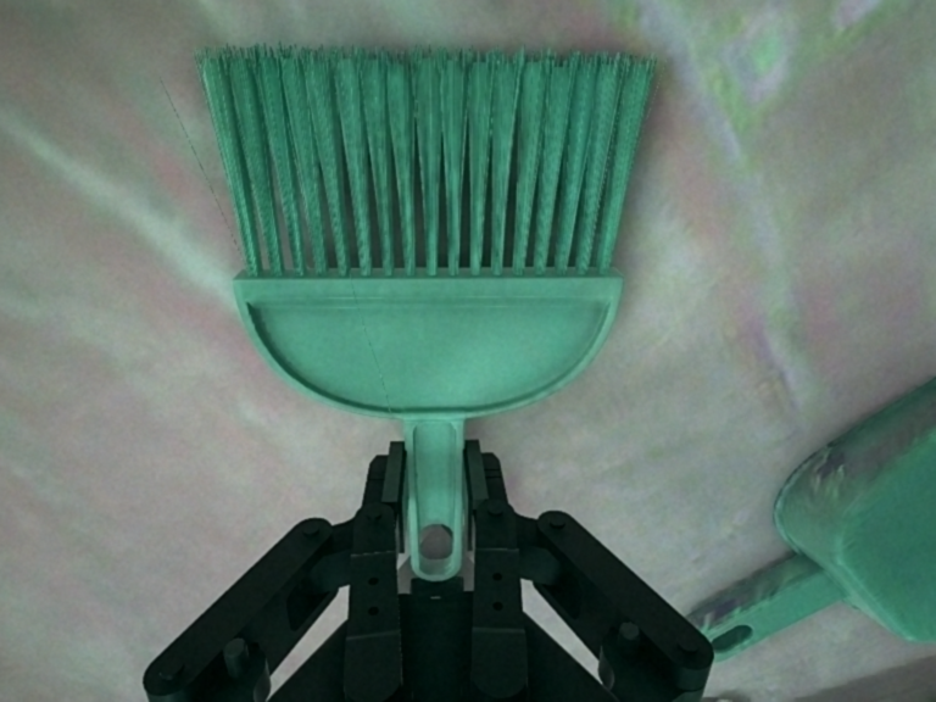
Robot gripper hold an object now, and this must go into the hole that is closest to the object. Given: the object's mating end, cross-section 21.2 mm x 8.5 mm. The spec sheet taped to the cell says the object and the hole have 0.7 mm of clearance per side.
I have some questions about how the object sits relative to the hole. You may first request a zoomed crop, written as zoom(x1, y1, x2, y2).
zoom(300, 390, 530, 620)
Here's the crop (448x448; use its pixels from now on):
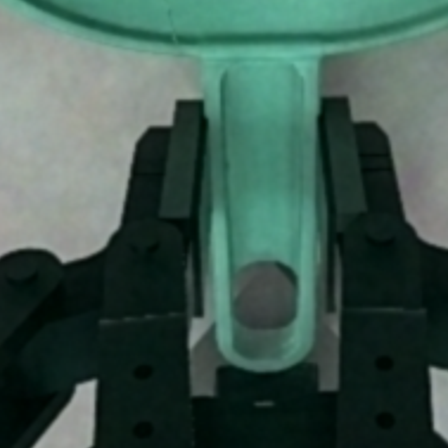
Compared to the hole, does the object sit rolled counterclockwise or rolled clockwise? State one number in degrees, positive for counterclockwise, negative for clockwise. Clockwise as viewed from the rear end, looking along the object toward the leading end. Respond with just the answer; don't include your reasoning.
2
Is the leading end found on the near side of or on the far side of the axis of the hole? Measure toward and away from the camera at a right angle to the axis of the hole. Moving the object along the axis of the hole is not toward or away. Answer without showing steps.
far side
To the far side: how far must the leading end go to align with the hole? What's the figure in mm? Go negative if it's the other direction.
-5
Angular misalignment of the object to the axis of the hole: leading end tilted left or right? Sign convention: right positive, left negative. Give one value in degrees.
-1
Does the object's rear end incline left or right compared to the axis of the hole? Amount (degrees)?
right, 1°
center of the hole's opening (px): (266, 382)
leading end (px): (266, 357)
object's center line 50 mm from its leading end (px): (263, 177)
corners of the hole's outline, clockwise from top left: (215, 365), (318, 362), (319, 400), (213, 404)
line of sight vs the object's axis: 42°
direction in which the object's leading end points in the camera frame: [-0.01, 0.90, 0.44]
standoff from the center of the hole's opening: 2 mm
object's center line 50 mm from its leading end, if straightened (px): (257, 179)
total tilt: 2°
